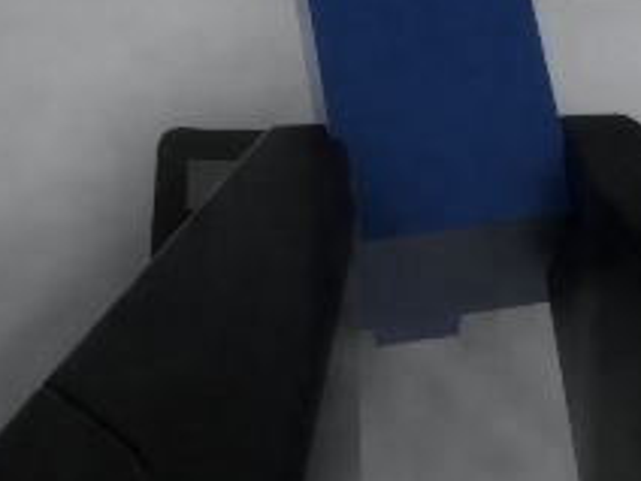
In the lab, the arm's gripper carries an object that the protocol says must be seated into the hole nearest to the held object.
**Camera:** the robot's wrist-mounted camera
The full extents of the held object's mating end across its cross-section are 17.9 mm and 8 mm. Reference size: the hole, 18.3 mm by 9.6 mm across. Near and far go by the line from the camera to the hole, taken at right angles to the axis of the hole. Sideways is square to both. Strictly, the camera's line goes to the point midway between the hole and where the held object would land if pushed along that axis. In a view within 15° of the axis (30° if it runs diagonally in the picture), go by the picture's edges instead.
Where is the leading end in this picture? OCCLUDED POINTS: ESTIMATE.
[412, 203]
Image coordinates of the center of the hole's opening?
[251, 285]
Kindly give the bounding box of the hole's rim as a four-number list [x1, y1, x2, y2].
[180, 158, 320, 417]
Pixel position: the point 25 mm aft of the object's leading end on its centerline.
[426, 54]
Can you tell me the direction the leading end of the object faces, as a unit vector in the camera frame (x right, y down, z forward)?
[0.04, 0.47, 0.88]
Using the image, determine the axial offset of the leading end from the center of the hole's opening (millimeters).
13.3 mm
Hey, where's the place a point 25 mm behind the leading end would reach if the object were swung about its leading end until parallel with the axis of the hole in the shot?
[485, 55]
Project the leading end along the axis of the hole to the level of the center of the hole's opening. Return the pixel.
[382, 263]
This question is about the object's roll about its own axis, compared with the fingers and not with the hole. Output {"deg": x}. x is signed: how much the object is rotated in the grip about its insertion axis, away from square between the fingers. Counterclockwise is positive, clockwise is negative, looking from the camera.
{"deg": 6.0}
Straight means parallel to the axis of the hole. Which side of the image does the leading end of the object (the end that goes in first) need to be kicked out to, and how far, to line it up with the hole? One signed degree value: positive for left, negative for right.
6.8°
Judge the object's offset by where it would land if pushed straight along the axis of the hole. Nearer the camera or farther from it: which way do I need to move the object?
Nearer the camera.
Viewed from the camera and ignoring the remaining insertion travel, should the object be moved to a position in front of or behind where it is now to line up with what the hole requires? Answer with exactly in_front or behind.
in_front
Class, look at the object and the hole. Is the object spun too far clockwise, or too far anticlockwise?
anticlockwise
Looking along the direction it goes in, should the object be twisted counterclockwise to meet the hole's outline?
No.
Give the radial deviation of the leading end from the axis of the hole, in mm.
9.5 mm
